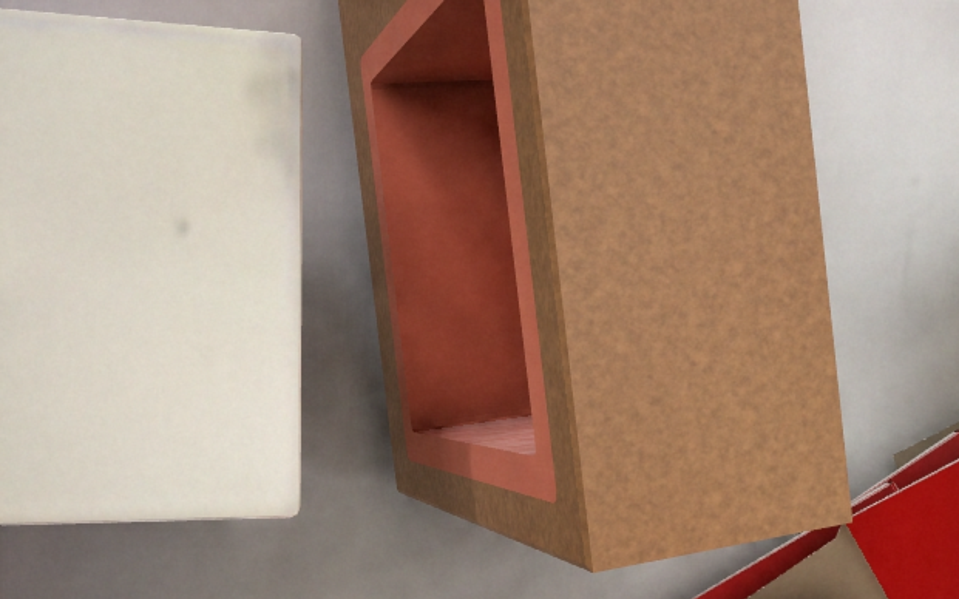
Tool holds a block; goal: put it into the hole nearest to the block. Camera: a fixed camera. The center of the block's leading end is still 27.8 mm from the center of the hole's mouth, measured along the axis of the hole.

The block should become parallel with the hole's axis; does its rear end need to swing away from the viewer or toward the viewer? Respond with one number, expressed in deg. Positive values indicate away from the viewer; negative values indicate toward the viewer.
-5
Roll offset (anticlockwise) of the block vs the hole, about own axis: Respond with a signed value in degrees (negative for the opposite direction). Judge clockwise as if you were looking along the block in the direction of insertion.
+1
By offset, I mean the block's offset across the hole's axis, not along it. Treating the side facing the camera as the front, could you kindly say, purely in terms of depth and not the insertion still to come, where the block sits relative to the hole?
Behind it
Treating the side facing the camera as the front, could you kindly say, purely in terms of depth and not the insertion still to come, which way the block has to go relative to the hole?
Toward the front
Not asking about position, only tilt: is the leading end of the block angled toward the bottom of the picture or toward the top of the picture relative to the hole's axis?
Down
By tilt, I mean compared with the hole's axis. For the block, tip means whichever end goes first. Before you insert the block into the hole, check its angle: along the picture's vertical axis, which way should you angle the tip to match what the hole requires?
Up
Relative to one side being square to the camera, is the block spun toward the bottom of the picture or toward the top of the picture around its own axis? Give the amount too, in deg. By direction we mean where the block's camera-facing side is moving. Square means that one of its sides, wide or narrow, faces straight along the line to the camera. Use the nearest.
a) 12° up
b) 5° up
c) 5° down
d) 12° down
b
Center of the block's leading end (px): (286,295)
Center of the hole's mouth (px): (439,238)
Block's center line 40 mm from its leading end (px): (56,289)
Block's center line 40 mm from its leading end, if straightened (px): (56,317)
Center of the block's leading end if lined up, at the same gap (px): (289,251)
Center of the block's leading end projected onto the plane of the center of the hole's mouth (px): (430,281)
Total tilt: 9°
